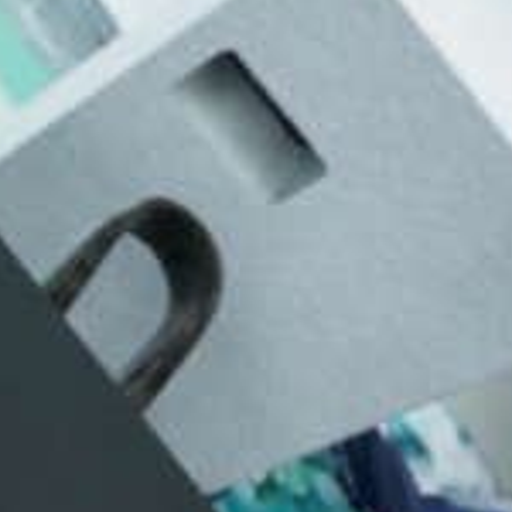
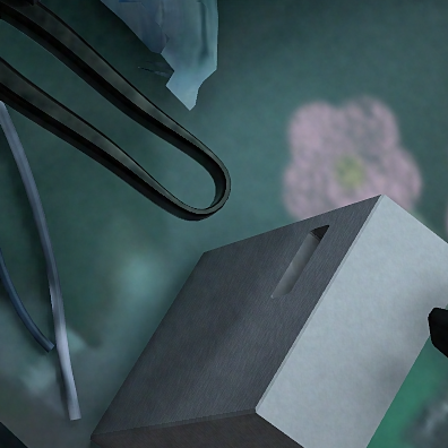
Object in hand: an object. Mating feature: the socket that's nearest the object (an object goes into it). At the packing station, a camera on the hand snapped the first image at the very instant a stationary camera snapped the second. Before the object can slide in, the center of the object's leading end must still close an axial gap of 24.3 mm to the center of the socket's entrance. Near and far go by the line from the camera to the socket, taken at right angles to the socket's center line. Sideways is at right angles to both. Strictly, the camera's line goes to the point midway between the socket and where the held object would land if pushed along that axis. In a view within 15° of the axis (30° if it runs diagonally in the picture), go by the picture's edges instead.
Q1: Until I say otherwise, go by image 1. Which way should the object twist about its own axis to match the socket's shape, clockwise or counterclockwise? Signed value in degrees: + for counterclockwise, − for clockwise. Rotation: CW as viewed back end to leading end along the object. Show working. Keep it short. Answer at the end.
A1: Across its leading end, its midline runs from (158, 204) to (205, 266)
Matched to the socket, that would run from (158, 204) to (206, 265)
So it's rolled about 2° clockwise
Answer: +2

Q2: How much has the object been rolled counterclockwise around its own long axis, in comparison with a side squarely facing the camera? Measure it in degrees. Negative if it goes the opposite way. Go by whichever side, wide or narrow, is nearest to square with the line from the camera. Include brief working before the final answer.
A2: Across its leading end, its midline runs from (158, 204) to (205, 266)
Square to the camera, that would run from (151, 209) to (212, 261)
So it's rolled about 17° clockwise
Answer: -17

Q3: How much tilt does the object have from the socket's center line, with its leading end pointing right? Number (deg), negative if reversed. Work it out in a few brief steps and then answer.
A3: Leading end at (182, 235)
20 mm back along its center line: (100, 330)
If it were straight, that would be at (117, 330)
The difference has a component of 14.4 px left
At about 8.97 px/mm, that's 14.4 / 8.97 = 1.6 mm
Its back end leans asin(1.6 / 20) = 5° that way, so its leading end points right
Answer: +5

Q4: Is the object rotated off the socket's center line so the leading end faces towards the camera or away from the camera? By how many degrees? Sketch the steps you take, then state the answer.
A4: If it were straight, the object would be seen about 40° from end-on
It's seen about 44° from end-on
Its back end leans 44 - 40 = 4° away from the camera, so its leading end points towards the camera
Answer: Towards, 4°
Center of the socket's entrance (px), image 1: (248, 130)
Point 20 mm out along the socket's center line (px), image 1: (193, 210)
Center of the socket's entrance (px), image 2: (300, 261)
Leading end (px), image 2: (221, 206)
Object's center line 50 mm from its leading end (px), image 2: (55, 79)
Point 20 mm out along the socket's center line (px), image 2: (237, 213)
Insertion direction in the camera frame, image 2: [0.76, 0.58, 0.31]
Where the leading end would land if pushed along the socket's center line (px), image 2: (297, 264)
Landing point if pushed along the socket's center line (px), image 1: (249, 135)

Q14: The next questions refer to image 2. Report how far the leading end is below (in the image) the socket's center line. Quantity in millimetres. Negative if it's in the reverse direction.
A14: +0.8

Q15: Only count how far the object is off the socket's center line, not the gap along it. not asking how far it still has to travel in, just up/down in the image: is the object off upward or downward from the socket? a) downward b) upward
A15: a
